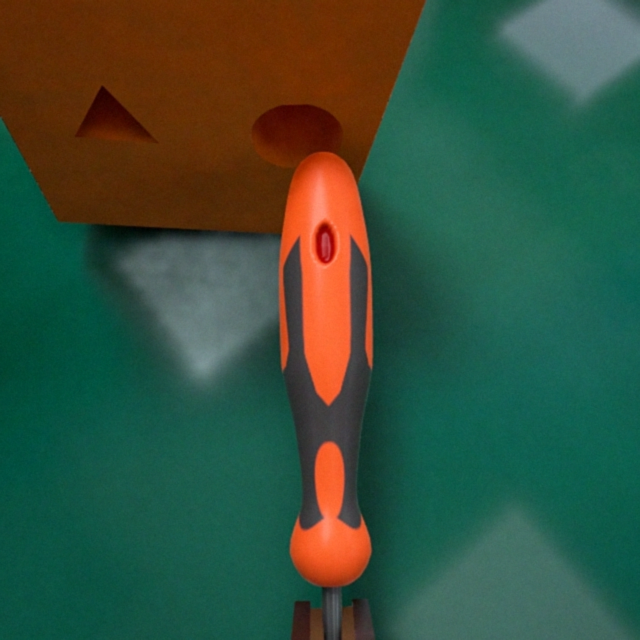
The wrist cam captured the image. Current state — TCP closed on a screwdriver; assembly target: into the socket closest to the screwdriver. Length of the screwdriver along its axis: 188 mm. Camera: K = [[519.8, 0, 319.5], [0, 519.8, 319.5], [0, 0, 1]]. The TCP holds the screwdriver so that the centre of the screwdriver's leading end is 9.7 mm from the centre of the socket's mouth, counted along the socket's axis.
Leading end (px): (322, 156)
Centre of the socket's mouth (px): (297, 138)
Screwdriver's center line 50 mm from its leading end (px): (326, 329)
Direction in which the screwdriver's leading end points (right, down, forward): [-0.02, -0.97, 0.23]
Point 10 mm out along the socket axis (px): (297, 166)
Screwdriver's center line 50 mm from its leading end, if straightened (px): (330, 320)
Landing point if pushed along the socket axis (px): (321, 129)
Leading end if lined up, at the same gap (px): (297, 165)
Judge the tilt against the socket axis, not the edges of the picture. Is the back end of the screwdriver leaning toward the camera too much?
No
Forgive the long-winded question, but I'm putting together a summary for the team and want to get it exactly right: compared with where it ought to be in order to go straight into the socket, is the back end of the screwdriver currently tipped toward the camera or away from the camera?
Away
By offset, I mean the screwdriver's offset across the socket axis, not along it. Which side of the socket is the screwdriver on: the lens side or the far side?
the lens side
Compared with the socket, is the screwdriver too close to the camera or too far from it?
Too close
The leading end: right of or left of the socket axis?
Right
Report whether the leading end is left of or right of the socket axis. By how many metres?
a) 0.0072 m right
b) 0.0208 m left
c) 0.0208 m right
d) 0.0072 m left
a
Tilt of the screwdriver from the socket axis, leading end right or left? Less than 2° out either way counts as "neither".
neither
